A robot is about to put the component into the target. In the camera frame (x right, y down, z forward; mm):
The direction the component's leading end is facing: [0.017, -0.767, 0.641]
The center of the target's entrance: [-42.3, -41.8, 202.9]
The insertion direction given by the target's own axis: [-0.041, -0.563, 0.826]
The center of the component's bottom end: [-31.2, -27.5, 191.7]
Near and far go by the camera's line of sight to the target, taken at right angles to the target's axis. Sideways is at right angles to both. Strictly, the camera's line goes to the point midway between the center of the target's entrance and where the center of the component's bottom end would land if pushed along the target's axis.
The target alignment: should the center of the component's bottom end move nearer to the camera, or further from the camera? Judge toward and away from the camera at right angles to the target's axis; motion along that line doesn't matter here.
Nearer

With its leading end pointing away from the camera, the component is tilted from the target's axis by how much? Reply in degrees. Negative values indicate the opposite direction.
-16

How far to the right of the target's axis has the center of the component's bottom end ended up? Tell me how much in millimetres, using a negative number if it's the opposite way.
+11.6
